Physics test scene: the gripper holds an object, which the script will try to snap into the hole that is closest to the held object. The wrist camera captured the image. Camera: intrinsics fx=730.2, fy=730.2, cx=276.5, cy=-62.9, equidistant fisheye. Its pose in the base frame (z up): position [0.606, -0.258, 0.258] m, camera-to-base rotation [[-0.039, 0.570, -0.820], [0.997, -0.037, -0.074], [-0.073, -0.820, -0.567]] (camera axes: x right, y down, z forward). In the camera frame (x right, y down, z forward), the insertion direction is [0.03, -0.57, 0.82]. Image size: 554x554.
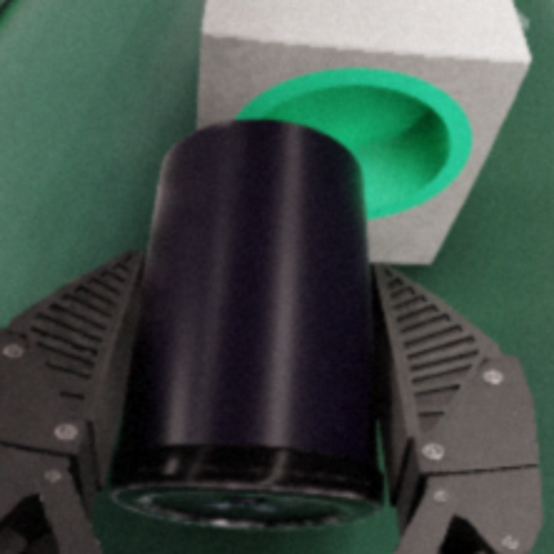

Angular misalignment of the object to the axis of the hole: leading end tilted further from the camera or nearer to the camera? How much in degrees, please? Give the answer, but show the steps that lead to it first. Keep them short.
If it were straight, the object would be seen about 54° from end-on
It's seen about 55° from end-on
Its tail end leans 55 - 54 = 1° further from the camera, so its leading end points nearer to the camera
Final answer: 1° nearer
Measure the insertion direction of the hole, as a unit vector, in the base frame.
[-1.00, -0.01, 0.00]
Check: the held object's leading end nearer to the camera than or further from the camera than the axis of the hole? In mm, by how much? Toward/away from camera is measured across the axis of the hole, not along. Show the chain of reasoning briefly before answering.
Leading end at (262, 182), hole at (349, 154)
Gap along the axis ≈ 12.7 mm
Pushed straight in, it lands at (264, 149)
Its miss has a component of 4.6 px nearer to the camera
Scale that way ≈ 1.96 px/mm
Offset = 4.6 / 1.96 = 2.3 mm
Final answer: 2.3 mm nearer
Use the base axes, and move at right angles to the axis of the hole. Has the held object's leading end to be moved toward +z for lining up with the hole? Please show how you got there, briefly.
Move to the right ≈ 26.6 mm, along [-0.01, 1.00, -0.05]
Move further from the camera ≈ 2.3 mm, along [0.00, -0.05, -1.00]
z: 26.6 × -0.05 + 2.3 × -1.0 = -3.6 mm
Final answer: no
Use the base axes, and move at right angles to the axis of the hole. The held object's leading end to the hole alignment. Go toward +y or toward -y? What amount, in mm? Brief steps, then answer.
Move to the right ≈ 26.6 mm, along [-0.01, 1.00, -0.05]
Move further from the camera ≈ 2.3 mm, along [0.00, -0.05, -1.00]
y: 26.6 × 1.0 + 2.3 × -0.05 = 26.5 mm
Final answer: 26.5 mm +y
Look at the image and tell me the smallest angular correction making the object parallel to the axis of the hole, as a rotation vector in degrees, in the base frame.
[0, -1, 0]
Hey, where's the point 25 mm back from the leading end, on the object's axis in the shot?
(258, 253)
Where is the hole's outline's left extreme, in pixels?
(247, 154)
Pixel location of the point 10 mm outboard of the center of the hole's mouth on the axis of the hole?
(350, 180)
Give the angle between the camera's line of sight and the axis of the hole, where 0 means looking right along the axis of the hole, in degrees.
52
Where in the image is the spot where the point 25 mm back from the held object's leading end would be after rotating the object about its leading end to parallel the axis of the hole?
(258, 253)
